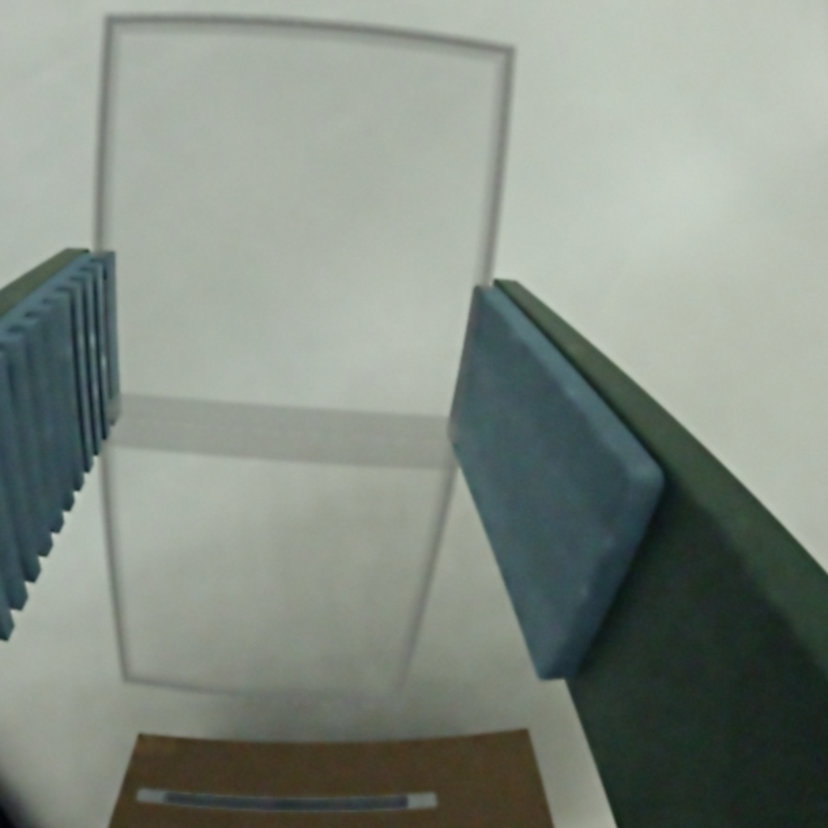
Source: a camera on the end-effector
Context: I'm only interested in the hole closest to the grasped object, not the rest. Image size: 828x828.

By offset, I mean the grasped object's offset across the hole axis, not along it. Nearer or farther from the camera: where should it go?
nearer
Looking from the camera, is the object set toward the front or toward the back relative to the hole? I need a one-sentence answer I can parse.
It is set toward the back.
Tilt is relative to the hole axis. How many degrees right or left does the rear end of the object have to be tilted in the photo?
8° left.
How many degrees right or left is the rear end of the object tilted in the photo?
8° right.
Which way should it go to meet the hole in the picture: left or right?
Right
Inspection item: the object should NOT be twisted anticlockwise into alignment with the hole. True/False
True
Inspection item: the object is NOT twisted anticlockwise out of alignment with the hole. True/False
False
